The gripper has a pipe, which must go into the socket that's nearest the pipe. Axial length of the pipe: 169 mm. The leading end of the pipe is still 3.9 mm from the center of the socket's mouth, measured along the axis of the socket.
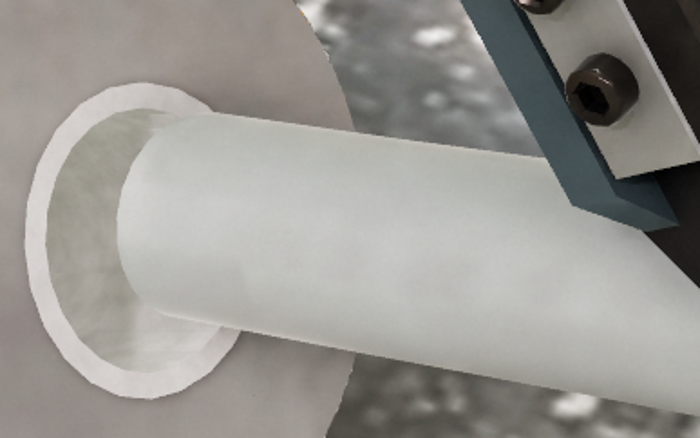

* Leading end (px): (189, 212)
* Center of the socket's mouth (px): (148, 238)
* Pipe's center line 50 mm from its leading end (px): (617, 281)
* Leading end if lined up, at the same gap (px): (176, 237)
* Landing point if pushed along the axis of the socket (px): (161, 213)
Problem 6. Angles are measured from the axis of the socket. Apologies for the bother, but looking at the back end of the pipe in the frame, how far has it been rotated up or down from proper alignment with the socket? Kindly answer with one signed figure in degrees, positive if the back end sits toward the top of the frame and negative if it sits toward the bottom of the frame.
-8°
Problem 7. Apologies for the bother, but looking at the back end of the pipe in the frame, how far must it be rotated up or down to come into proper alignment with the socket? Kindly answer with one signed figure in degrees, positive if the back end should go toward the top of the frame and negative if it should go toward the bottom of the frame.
+8°
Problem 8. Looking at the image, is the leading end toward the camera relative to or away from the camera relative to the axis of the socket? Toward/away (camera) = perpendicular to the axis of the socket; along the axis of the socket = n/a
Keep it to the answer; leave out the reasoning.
Away
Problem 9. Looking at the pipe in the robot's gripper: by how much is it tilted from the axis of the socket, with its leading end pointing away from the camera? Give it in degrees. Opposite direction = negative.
-5
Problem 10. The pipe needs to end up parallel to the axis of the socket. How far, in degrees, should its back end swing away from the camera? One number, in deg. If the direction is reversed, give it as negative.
-5
